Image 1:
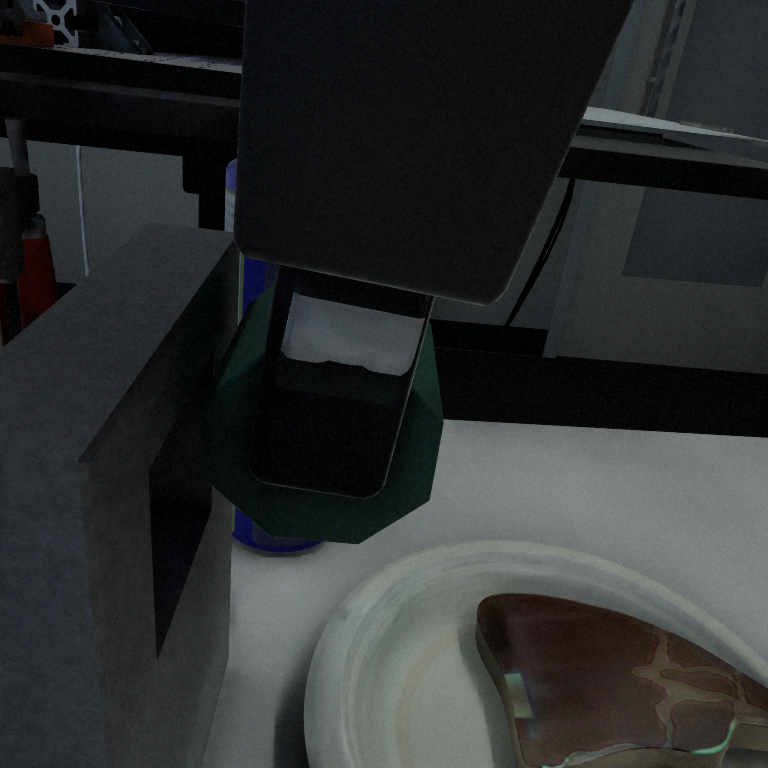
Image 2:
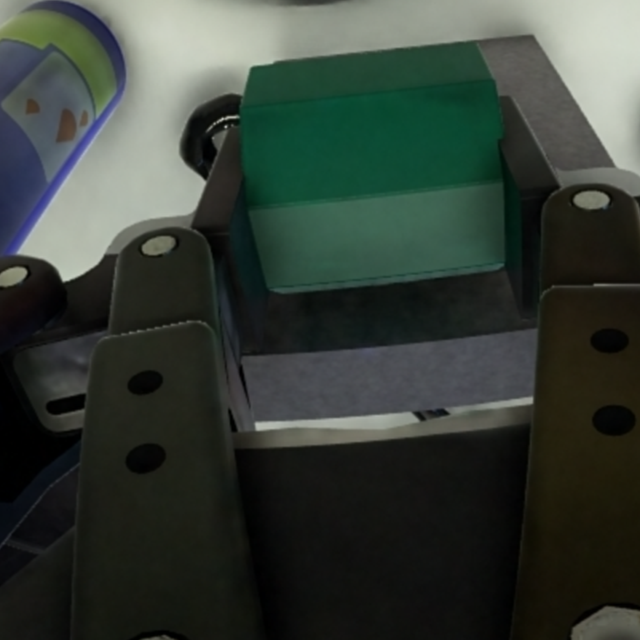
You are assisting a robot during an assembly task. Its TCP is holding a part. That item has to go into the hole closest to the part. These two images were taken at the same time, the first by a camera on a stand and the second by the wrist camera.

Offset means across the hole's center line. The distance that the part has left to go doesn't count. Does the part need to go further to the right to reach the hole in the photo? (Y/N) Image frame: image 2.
Y

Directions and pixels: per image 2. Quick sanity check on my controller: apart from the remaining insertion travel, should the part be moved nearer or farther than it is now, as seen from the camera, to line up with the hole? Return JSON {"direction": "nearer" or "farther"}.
{"direction": "farther"}
